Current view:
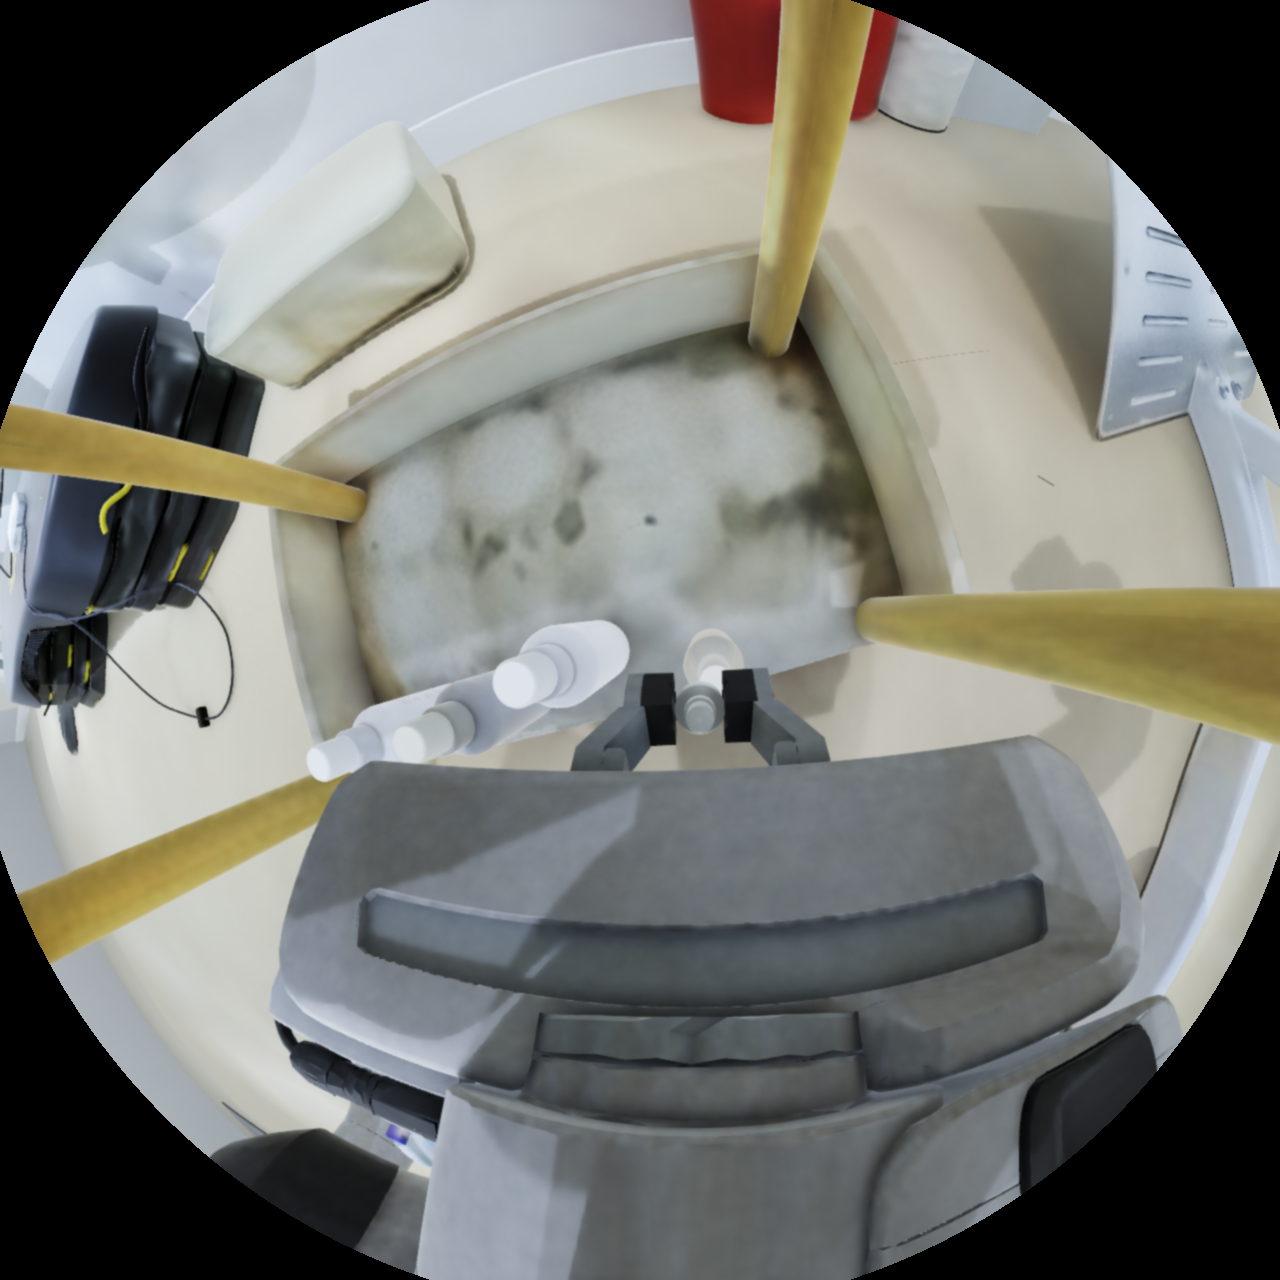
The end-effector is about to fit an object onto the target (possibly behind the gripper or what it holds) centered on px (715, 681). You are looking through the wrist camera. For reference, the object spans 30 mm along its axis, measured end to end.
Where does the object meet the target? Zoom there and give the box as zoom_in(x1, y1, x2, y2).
zoom_in(650, 620, 780, 750)
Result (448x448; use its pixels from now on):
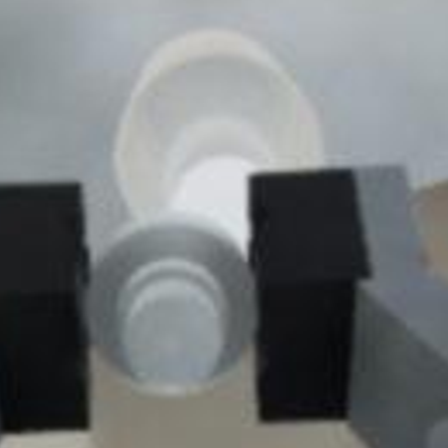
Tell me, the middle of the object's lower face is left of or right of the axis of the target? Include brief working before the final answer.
Leading end at (171, 289), target at (226, 211)
Gap along the axis ≈ 4.8 mm
Pushed straight on, it lands at (172, 280)
Its miss has a component of 53.2 px left
Scale that way ≈ 9.98 px/mm
Offset = 53.2 / 9.98 = 5.3 mm
=> left
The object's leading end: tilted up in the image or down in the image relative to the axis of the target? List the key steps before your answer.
Leading end at (171, 289)
30 mm back along its center line: (172, 342)
If it were straight, that would be at (166, 366)
The difference has a component of 23.3 px up in the image
At about 12.24 px/mm, that's 23.3 / 12.24 = 1.9 mm
Its back end leans asin(1.9 / 30) = 4° that way, so its leading end points down in the image
=> down
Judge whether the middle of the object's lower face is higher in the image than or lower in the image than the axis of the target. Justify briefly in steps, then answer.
Leading end at (171, 289), target at (226, 211)
Gap along the axis ≈ 4.8 mm
Pushed straight on, it lands at (172, 280)
Its miss has a component of 69.9 px down in the image
Scale that way ≈ 9.84 px/mm
Offset = 69.9 / 9.84 = 7.1 mm
=> lower
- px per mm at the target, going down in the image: 9.9
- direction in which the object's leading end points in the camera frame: [0.12, 0.00, 0.99]
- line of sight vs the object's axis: 8°
